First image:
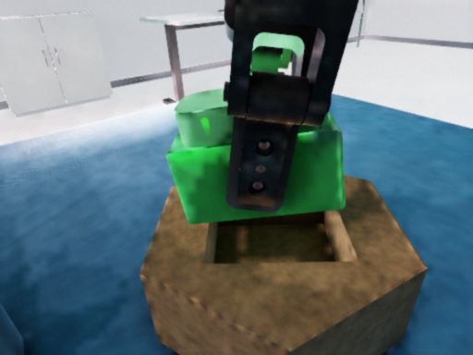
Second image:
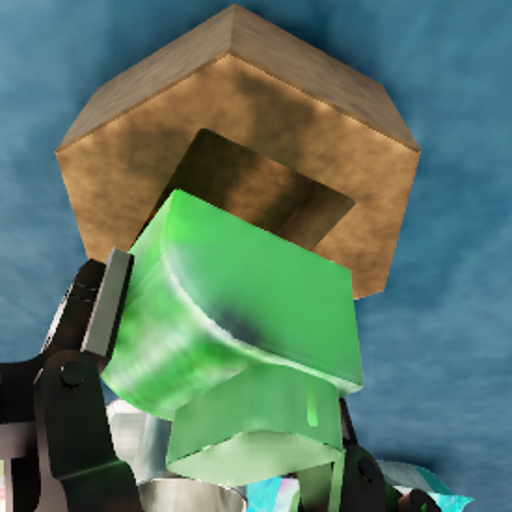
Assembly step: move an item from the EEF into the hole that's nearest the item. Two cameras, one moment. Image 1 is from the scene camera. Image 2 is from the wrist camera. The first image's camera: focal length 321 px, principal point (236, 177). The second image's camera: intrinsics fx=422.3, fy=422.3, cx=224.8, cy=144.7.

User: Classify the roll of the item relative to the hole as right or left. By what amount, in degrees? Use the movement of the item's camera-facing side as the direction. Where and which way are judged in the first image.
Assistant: 2.9° left

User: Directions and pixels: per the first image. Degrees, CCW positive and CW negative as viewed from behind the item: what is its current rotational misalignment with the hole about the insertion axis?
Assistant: -2.9°

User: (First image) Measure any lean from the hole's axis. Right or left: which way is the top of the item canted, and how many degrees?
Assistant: Left, 7.6 degrees

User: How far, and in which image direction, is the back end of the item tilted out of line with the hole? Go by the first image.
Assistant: 7.6° to the left
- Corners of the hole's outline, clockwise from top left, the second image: (201, 126), (358, 201), (260, 304), (126, 252)
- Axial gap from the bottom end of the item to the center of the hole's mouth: 0.0216 m
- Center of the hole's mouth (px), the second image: (235, 228)
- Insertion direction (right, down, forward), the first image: [0.05, 0.86, 0.51]
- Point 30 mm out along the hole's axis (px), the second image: (232, 294)
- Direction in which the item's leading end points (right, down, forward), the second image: [0.11, -0.64, 0.76]
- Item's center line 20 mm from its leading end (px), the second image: (207, 335)
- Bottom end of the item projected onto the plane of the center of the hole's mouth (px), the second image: (219, 233)

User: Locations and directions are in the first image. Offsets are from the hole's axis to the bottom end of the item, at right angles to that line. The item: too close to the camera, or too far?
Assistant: Too far
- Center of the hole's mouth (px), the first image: (274, 218)
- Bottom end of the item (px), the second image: (215, 278)

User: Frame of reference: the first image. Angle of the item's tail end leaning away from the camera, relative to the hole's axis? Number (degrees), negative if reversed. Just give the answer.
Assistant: -0.8
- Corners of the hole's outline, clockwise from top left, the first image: (214, 188), (327, 185), (359, 261), (202, 264)
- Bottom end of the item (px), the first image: (263, 179)
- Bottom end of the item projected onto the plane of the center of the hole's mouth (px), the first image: (263, 214)

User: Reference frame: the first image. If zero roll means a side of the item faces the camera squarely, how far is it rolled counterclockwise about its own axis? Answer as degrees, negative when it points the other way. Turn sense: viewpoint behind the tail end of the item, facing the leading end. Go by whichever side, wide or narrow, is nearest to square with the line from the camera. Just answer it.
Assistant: -4.9
